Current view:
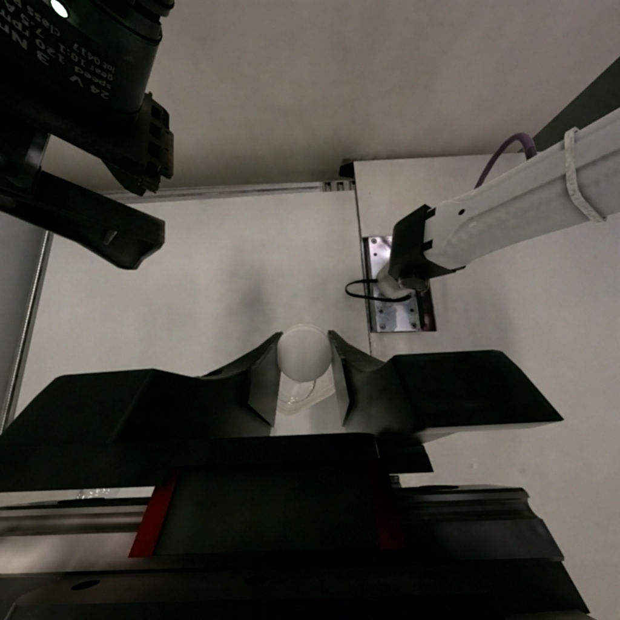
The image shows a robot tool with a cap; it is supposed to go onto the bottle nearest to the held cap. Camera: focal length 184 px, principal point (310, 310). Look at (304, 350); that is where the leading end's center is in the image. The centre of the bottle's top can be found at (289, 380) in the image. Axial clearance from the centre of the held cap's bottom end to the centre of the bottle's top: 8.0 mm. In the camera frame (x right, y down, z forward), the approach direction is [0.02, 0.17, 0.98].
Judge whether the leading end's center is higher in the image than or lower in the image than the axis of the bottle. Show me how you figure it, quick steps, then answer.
Leading end at (304, 350), bottle at (289, 380)
Gap along the axis ≈ 8.0 mm
Pushed straight on, it lands at (305, 349)
Its miss has a component of 30.9 px up in the image
Scale that way ≈ 1.34 px/mm
Offset = 30.9 / 1.34 = 23.1 mm
Answer: Higher
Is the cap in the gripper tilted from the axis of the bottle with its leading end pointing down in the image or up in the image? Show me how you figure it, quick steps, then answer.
Leading end at (304, 350)
10 mm back along its center line: (303, 353)
If it were straight, that would be at (303, 350)
The difference has a component of 2.8 px down in the image
At about 1.49 px/mm, that's 2.8 / 1.49 = 1.9 mm
Its tail end leans asin(1.9 / 10) = 11° that way, so its leading end points up in the image
Answer: Up
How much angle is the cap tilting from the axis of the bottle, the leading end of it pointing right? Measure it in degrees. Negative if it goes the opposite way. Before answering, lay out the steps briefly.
Leading end at (304, 350)
10 mm back along its center line: (303, 353)
If it were straight, that would be at (303, 350)
The difference has a component of 0.1 px right
At about 1.46 px/mm, that's 0.1 / 1.46 = 0.1 mm
Its tail end leans asin(0.1 / 10) = 1° that way, so its leading end points left
Answer: -1
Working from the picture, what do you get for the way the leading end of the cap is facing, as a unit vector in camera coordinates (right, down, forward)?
[0.01, -0.02, 1.00]
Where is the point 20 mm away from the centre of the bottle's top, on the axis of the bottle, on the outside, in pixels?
(285, 386)
